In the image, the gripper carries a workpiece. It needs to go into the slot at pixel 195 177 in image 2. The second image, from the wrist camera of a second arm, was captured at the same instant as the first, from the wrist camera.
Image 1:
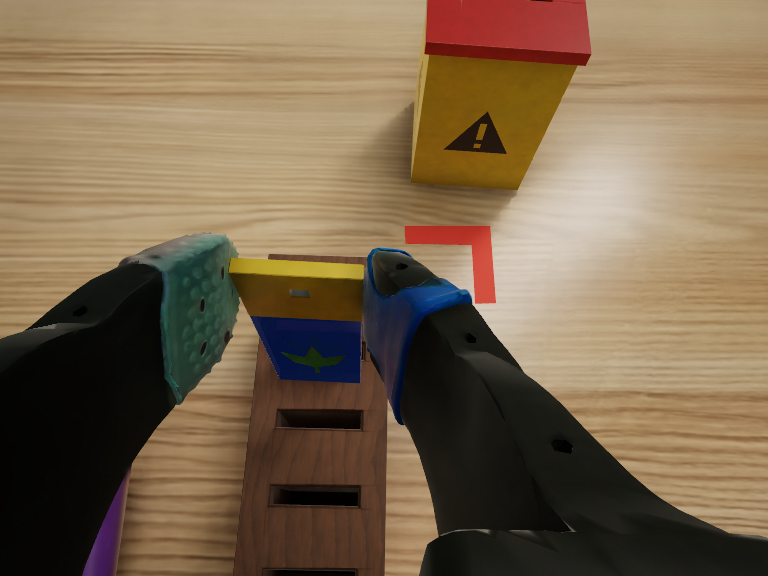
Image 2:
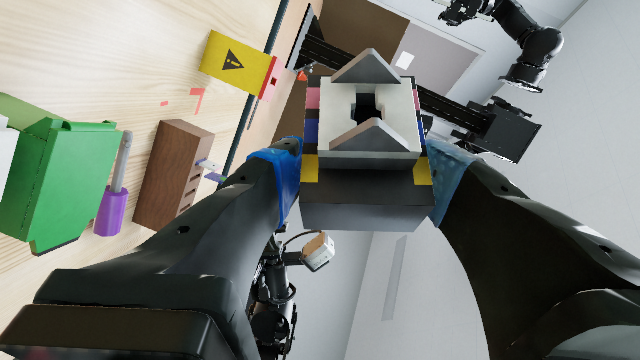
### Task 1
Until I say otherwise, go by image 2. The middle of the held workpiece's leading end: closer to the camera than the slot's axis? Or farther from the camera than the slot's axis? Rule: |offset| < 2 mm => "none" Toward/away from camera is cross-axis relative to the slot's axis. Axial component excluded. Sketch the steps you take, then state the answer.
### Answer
Leading end at (208, 174), slot at (195, 177)
Gap along the axis ≈ 14.6 mm
Pushed straight in, it lands at (197, 169)
Its miss has a component of 0.9 px closer to the camera
Scale that way ≈ 0.26 px/mm
Offset = 0.9 / 0.26 = 3.5 mm
So: Closer

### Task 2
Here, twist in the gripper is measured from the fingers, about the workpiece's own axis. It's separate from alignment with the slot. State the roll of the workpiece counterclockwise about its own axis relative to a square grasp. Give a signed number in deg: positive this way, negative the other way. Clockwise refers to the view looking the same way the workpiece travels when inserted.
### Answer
-1

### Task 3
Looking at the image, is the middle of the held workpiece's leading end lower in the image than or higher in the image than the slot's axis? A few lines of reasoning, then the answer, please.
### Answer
Leading end at (208, 174), slot at (195, 177)
Gap along the axis ≈ 14.6 mm
Pushed straight in, it lands at (197, 169)
Its miss has a component of 8.0 px up in the image
Scale that way ≈ 0.75 px/mm
Offset = 8.0 / 0.75 = 10.7 mm
So: Higher

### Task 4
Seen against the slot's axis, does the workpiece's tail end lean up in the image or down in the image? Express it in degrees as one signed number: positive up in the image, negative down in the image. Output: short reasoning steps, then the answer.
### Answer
Leading end at (208, 174)
20 mm back along its center line: (222, 179)
If it were straight, that would be at (221, 180)
The difference has a component of 0.8 px up in the image
At about 0.75 px/mm, that's 0.8 / 0.75 = 1.1 mm
Its tail end leans asin(1.1 / 20) = 3° that way, so its leading end points down in the image
So: 3
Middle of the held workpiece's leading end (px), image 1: (320, 376)
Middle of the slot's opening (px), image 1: (319, 419)
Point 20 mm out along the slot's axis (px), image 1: (314, 409)
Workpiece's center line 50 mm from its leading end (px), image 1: (307, 318)
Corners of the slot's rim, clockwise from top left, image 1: (276, 408), (362, 410), (361, 430), (274, 428)
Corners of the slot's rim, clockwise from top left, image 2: (190, 177), (200, 172), (199, 177), (189, 182)
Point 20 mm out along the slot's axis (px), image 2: (208, 183)
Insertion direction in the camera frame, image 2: [-0.92, -0.40, -0.04]
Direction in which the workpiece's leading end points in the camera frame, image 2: [-0.94, -0.35, -0.04]
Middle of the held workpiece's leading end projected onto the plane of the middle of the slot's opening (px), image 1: (323, 386)
